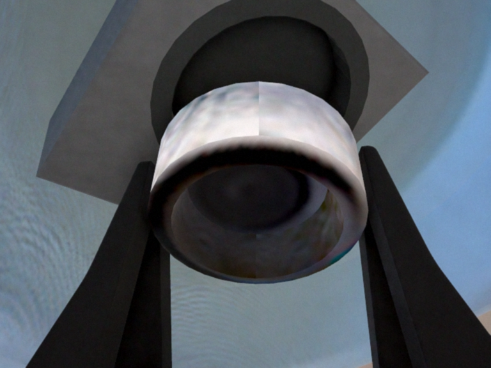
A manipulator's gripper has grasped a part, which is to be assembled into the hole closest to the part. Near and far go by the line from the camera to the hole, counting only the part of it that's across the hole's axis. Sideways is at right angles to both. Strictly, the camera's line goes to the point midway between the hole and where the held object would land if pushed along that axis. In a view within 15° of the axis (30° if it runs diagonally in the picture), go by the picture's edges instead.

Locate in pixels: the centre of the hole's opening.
[264, 109]
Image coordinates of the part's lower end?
[257, 170]
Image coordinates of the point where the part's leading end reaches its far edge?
[284, 231]
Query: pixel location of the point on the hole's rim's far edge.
[288, 170]
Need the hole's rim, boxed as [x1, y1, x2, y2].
[172, 15, 351, 178]
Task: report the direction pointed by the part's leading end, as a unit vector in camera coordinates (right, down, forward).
[0.03, -0.69, 0.73]
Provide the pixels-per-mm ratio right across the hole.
3.3
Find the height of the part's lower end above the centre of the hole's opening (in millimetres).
19.7 mm
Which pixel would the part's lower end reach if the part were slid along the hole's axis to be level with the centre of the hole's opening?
[242, 131]
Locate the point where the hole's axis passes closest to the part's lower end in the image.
[282, 146]
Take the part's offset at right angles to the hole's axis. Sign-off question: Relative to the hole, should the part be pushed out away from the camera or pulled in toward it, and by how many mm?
In toward the camera, 4.4 mm
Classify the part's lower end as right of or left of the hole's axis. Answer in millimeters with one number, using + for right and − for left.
-8.9
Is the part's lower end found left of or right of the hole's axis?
left
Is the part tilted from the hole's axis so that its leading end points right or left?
right
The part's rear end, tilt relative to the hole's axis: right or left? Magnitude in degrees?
left, 14 deg
